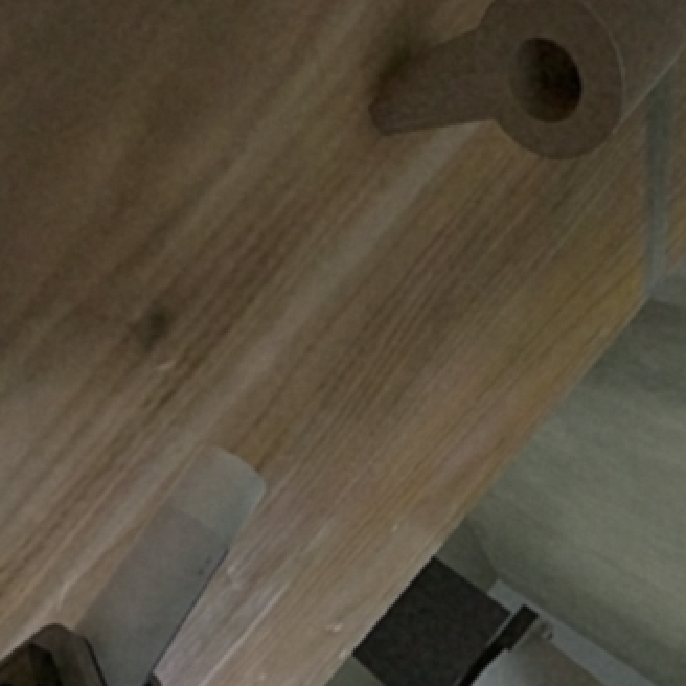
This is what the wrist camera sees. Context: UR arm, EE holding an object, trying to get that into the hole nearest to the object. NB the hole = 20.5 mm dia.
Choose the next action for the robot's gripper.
Tilt the object's tail end 6 degrees to the left and 18 degrees further from the camera, pivoting on its leading end. Shift the object 0.0039 m to the left and 0.0023 m further from the camera. Then push it straight in.

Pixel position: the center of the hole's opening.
(543, 82)

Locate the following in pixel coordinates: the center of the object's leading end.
(233, 469)

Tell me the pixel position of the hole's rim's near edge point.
(568, 53)

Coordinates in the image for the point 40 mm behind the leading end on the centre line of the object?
(133, 619)

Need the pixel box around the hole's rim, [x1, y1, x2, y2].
[508, 37, 581, 122]

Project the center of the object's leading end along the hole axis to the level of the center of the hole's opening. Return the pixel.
(559, 89)

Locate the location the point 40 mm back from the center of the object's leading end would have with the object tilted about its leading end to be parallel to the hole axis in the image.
(119, 601)
